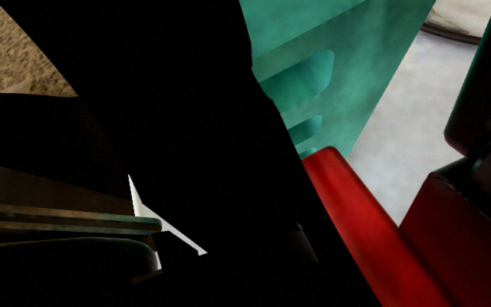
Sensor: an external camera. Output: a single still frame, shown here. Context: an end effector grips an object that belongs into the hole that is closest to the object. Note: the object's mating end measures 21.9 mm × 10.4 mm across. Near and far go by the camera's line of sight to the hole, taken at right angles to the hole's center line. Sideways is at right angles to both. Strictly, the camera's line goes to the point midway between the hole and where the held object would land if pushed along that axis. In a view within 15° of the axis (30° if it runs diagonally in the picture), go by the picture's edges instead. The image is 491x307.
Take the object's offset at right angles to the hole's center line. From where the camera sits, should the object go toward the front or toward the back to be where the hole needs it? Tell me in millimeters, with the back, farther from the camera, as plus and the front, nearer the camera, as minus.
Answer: +2.5 mm
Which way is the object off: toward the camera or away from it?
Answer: Toward the camera, 2.5 mm.
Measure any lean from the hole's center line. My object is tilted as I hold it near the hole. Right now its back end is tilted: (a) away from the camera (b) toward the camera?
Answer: b
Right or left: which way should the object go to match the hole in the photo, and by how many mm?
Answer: Left, 0.7 mm
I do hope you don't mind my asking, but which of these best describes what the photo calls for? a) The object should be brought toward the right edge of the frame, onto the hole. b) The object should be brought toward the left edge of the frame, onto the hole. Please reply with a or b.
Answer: b
